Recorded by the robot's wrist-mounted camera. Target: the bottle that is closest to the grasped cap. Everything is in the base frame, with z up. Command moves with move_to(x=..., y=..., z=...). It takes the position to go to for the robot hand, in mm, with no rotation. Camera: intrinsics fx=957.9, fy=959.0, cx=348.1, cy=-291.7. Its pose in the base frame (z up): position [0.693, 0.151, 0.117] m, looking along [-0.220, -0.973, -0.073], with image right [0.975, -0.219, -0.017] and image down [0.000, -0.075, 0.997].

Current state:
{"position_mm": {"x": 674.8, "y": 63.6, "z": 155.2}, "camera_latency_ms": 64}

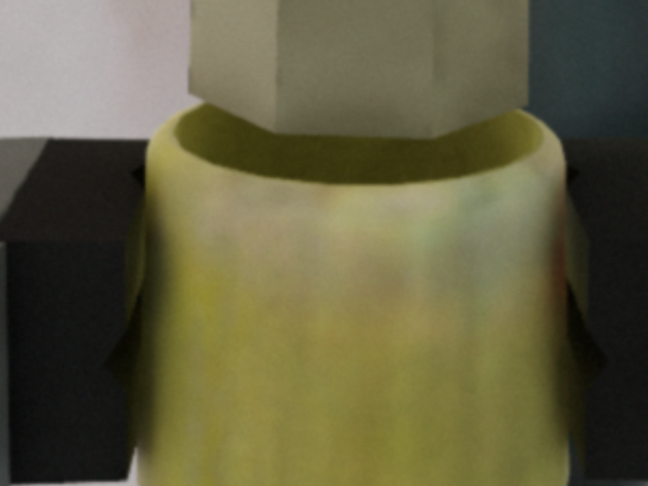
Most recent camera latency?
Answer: 64 ms

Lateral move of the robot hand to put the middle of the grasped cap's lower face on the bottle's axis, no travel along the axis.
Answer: move_to(x=675.1, y=63.4, z=155.2)

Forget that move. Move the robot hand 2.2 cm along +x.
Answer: move_to(x=696.8, y=63.6, z=155.2)
